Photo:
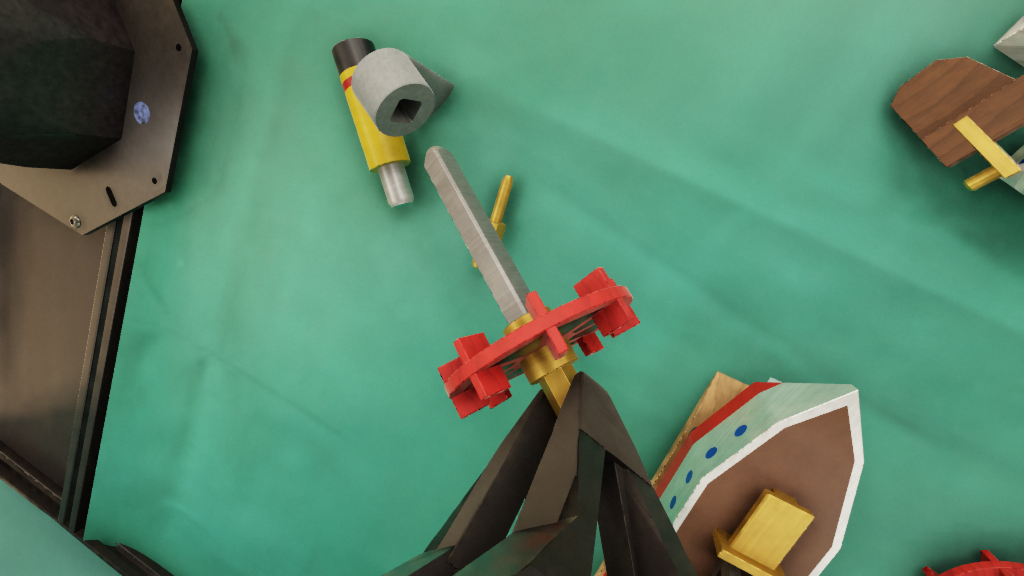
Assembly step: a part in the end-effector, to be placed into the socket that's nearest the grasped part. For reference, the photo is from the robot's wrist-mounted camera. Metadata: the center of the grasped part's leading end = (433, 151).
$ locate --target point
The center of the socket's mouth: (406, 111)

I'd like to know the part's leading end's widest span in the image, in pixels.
20 px
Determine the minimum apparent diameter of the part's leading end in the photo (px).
13 px
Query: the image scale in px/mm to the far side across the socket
1.7
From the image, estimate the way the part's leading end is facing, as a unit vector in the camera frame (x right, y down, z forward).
[-0.46, -0.84, 0.29]
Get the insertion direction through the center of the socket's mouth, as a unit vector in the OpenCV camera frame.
[-0.55, -0.80, 0.22]
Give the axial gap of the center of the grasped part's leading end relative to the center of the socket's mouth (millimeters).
23.2 mm
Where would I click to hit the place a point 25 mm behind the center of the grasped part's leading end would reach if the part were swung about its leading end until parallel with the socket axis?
(467, 200)
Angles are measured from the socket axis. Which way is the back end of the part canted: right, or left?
It's canted left.
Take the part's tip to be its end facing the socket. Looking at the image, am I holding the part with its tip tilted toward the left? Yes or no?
No
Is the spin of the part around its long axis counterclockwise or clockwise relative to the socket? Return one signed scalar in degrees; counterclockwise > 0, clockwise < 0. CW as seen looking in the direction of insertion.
-3
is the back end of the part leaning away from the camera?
no
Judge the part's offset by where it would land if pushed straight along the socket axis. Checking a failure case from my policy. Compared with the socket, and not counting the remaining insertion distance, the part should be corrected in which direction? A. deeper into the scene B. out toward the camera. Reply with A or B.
A
